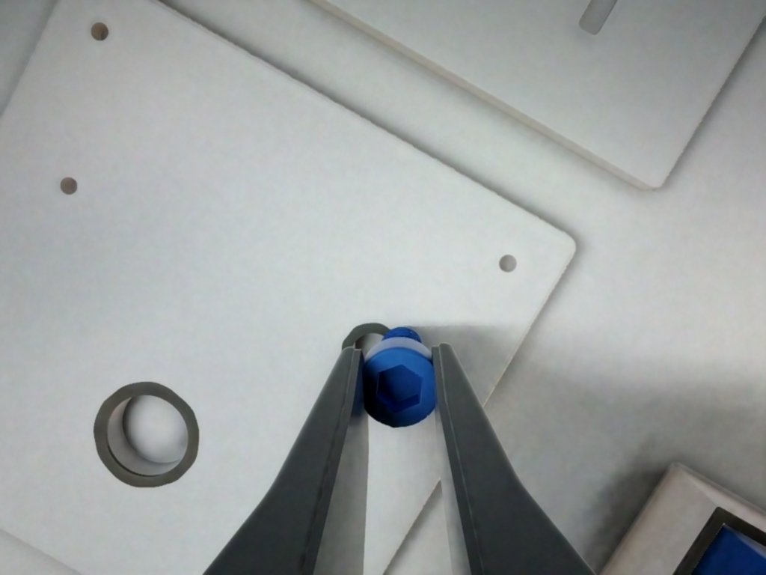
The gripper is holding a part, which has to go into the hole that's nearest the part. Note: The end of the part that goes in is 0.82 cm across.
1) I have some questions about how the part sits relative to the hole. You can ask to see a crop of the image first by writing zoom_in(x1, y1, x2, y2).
zoom_in(310, 250, 500, 440)
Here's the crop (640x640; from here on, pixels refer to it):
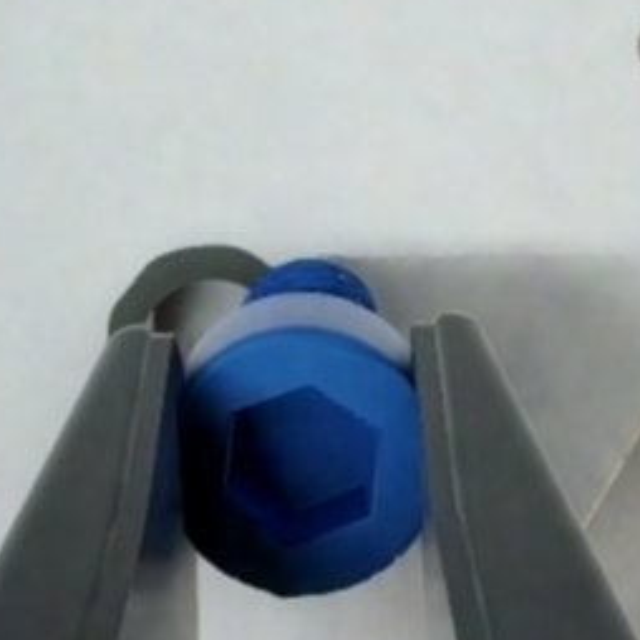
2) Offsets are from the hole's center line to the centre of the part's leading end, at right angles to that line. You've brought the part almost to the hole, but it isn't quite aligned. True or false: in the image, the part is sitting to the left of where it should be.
False
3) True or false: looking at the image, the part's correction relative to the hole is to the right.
False
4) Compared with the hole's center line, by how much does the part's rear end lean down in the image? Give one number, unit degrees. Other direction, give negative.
2
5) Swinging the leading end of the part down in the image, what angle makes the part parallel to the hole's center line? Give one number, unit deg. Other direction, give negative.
2
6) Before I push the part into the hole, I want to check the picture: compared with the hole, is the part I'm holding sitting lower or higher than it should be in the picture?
higher
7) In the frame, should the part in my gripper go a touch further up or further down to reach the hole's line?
down
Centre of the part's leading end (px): [308, 325]
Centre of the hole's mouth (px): [213, 353]
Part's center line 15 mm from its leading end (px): [304, 391]
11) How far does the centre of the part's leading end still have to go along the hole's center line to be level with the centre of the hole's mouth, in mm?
Hard to tell when looking along the axis: roughly 0 to 3 mm. A side view would help.
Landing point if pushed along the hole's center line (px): [308, 322]
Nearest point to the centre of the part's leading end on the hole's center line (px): [212, 357]
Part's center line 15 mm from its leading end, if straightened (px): [304, 380]
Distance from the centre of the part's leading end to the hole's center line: 5.9 mm
